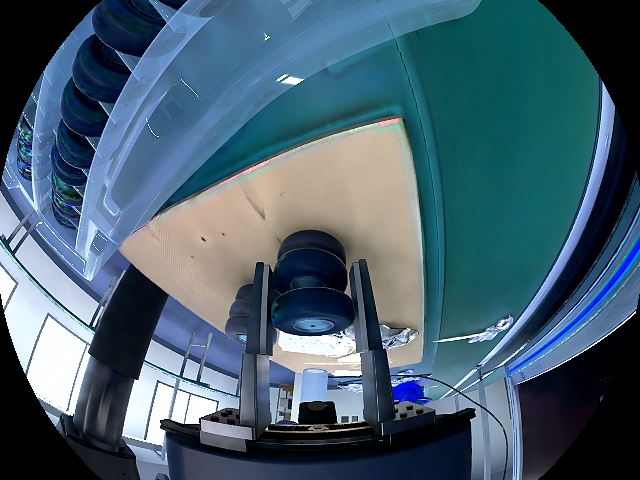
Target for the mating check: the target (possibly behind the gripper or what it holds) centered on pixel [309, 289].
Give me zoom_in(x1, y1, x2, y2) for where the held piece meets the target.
zoom_in(260, 220, 390, 350)
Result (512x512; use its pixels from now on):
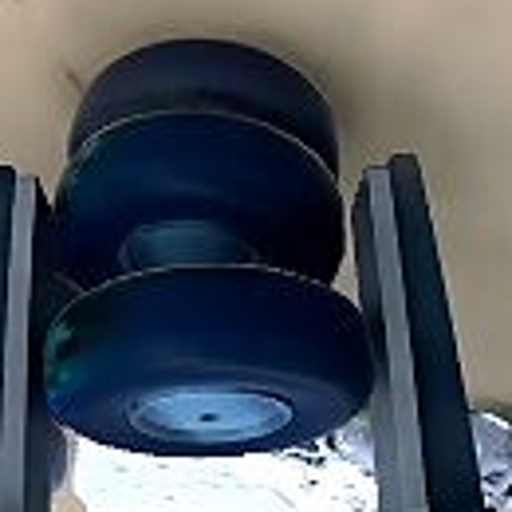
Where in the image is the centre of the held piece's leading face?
[206, 325]
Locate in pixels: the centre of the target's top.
[193, 274]
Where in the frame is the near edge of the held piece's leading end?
[216, 254]
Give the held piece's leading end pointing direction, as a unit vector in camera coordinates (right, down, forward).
[-0.05, -0.76, 0.65]
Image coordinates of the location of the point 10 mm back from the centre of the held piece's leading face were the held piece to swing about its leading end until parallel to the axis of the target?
[201, 390]
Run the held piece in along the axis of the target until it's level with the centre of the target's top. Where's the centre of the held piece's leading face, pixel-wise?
[211, 270]
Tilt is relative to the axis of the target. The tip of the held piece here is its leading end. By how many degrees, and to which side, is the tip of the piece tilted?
7° to the left
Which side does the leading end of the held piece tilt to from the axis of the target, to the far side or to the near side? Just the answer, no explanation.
Near side
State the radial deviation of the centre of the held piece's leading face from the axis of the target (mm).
3
